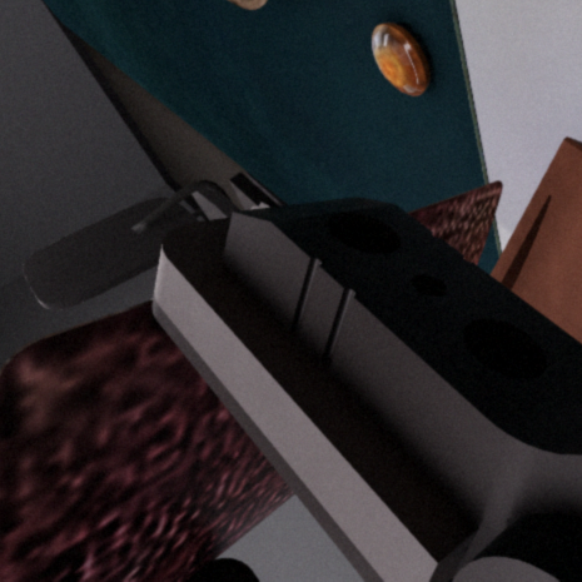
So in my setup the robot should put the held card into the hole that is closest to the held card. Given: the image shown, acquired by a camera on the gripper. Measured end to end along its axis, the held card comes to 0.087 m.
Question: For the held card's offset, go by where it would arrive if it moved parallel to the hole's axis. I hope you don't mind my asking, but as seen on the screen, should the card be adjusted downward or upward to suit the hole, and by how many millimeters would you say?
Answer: Downward, 2.8 mm
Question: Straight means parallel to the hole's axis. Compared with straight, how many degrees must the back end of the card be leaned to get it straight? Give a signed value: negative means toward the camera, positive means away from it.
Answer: +14°
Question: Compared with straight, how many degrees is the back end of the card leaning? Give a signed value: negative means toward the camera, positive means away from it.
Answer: -14°
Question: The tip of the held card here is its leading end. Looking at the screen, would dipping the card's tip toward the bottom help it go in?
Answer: Yes
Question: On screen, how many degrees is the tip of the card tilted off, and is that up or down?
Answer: 19°, up
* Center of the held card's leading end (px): (459, 297)
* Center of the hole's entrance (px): (492, 311)
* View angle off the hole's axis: 41 degrees
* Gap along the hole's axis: 9.9 mm
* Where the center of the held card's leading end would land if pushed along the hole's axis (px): (490, 298)
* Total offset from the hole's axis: 2.9 mm
